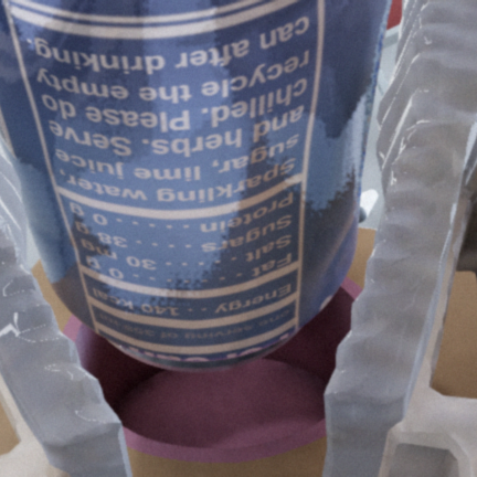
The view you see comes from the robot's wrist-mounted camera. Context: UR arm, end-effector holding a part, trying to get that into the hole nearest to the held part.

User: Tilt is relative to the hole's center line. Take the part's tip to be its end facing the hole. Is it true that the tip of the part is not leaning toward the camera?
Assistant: Yes
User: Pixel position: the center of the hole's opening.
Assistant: [220, 337]
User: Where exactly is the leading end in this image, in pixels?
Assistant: [200, 262]
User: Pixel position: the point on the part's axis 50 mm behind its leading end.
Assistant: [185, 99]
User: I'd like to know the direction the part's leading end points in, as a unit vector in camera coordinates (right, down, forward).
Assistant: [0.07, 0.59, 0.80]
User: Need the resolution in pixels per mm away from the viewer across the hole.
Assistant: 2.9
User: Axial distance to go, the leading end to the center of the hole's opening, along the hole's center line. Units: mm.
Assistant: 21.8 mm
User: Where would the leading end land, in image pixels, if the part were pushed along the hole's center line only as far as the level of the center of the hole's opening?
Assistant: [207, 338]
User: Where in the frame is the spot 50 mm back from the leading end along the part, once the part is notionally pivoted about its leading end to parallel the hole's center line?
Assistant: [179, 48]
